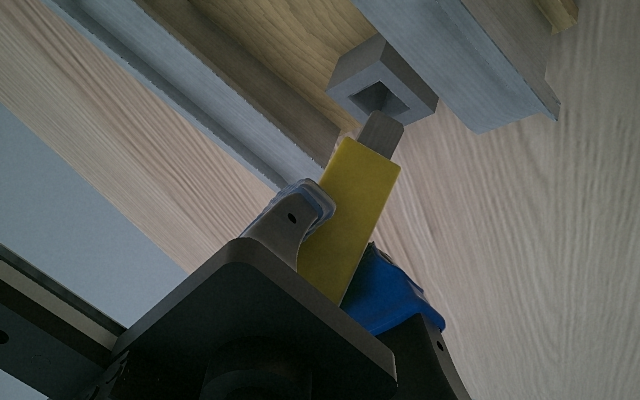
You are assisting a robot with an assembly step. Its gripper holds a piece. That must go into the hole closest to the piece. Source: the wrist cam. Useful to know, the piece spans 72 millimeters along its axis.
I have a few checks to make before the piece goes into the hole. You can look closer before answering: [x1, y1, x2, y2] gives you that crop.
[290, 20, 520, 250]
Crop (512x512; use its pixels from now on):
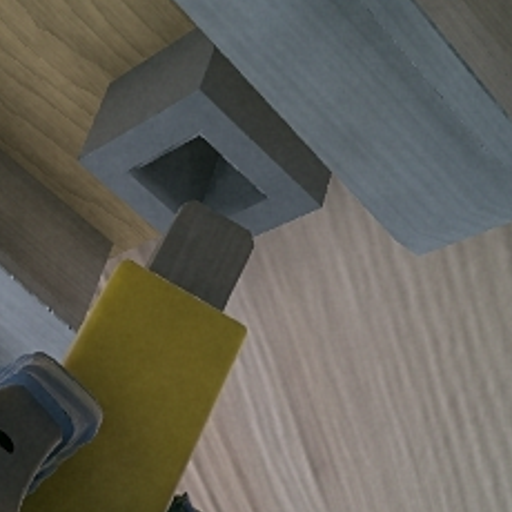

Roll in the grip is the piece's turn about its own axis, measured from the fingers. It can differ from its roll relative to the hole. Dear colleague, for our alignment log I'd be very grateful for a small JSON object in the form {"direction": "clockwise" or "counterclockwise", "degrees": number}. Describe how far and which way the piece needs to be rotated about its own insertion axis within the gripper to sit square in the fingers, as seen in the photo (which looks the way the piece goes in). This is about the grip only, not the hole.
{"direction": "clockwise", "degrees": 22}

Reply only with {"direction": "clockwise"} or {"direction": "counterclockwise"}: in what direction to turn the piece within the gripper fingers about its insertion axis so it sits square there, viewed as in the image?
{"direction": "clockwise"}

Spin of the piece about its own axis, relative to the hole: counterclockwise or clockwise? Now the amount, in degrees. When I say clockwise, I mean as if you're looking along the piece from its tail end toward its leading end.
Counterclockwise, 24°

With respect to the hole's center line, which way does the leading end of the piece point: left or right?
Right

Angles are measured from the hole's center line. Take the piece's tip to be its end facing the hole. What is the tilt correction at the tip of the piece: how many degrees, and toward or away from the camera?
2° toward the camera

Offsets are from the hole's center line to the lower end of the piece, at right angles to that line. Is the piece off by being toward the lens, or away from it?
Toward the lens, 3.1 mm.

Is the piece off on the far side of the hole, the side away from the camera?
No

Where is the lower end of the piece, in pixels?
(210, 232)

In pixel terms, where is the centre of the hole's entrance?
(196, 184)

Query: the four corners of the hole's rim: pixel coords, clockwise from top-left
(130, 172), (197, 135), (264, 197), (195, 229)

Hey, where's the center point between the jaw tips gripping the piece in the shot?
(80, 465)

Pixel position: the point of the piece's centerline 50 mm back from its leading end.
(74, 500)

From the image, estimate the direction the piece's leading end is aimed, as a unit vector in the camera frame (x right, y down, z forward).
[0.41, -0.76, 0.51]

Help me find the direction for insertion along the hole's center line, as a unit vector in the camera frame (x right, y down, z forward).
[0.31, -0.82, 0.49]

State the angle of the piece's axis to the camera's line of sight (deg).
50°

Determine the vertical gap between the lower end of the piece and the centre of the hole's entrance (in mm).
10.5 mm

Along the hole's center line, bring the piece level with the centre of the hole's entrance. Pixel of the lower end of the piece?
(228, 180)
